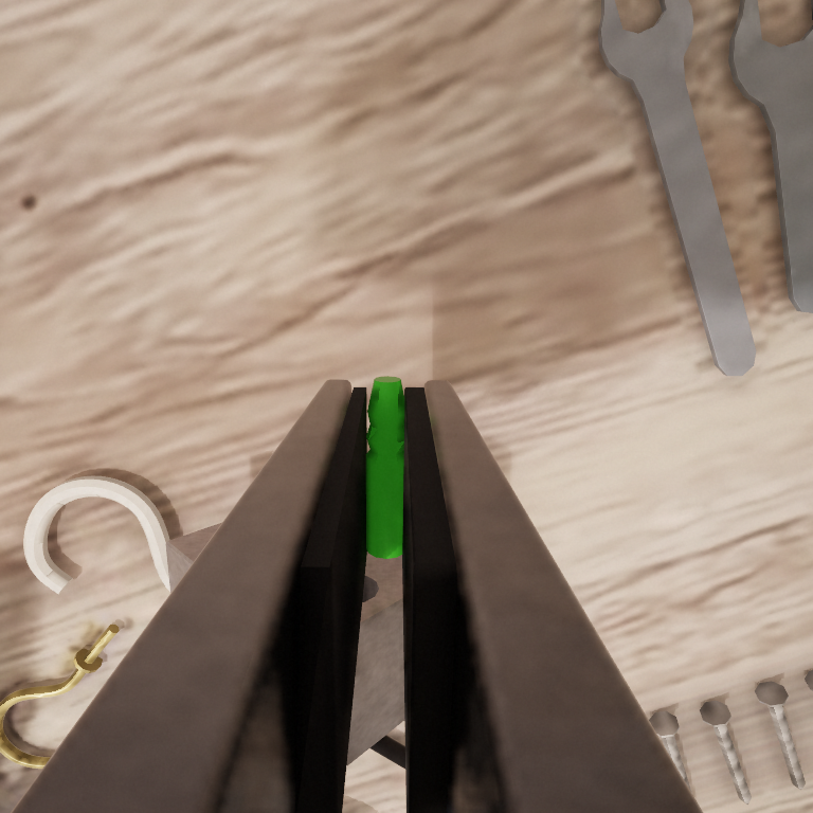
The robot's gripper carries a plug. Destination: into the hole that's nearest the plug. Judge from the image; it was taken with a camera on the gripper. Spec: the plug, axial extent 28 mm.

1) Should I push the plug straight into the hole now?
No. Move the plug 5.7 mm to the left and 6.5 mm away from the viewer. Then slide it straight in.
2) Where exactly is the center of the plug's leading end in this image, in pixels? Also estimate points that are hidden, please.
[386, 547]
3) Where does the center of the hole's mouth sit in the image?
[352, 588]
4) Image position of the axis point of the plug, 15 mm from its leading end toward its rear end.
[387, 461]
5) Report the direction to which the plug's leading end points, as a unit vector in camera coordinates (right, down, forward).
[-0.01, 0.96, 0.28]
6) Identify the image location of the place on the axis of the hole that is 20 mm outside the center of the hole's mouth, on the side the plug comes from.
[352, 483]
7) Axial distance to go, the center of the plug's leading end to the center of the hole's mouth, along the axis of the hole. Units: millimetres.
11.5 mm
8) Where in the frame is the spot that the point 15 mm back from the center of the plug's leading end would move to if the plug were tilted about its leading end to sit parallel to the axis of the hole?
[387, 460]
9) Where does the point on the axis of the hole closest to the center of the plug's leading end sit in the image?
[352, 529]
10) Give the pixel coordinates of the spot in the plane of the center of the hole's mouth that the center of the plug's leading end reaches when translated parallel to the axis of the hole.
[385, 610]
